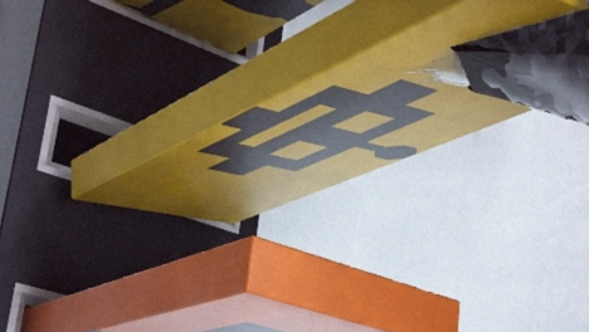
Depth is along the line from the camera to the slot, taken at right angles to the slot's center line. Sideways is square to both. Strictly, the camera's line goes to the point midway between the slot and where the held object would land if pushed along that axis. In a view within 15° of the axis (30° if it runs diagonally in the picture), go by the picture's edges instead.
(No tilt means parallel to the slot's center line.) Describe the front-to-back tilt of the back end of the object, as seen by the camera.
Leaning away from the camera
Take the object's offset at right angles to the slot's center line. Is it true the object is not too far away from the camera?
Yes
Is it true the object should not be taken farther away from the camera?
No
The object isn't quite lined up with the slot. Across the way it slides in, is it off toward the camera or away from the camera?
toward
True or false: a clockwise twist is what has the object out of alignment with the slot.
False
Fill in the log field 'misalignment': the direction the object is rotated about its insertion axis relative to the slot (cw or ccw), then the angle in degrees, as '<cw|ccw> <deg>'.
ccw 9
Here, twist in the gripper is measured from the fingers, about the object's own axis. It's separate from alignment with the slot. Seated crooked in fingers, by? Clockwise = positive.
-10°
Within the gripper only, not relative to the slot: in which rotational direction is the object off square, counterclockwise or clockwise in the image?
Counterclockwise
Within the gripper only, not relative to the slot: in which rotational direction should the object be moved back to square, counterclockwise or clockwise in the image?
Clockwise
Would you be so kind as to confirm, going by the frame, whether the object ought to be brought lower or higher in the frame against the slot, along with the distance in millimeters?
Higher, 5 mm
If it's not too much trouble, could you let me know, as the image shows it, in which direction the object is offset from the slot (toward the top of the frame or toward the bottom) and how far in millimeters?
Toward the bottom of the frame, 5 mm
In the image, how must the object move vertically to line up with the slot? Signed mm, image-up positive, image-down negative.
+5 mm
